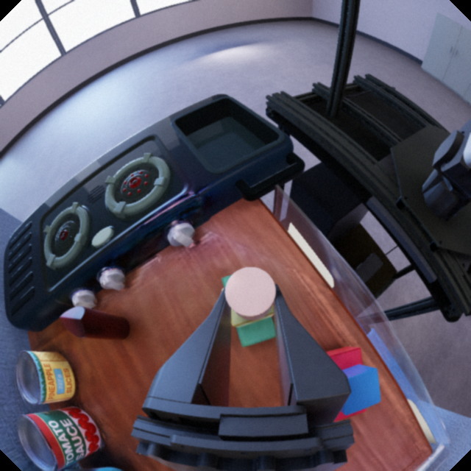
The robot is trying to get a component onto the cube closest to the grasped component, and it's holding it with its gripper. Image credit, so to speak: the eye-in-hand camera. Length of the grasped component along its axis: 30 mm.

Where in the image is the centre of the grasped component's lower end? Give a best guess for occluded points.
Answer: (252, 299)

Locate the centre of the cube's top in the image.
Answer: (247, 301)

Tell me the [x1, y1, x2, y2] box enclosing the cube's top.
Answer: [220, 274, 276, 327]

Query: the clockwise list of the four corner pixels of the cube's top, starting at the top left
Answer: (220, 288), (261, 274), (276, 312), (232, 327)

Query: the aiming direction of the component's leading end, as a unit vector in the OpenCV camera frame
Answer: [0.11, 0.45, 0.89]

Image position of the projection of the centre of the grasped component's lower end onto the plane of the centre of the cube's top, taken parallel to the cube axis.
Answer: (252, 300)

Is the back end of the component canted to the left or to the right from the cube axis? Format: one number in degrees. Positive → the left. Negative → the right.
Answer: 0

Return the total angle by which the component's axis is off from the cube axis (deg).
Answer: 1°
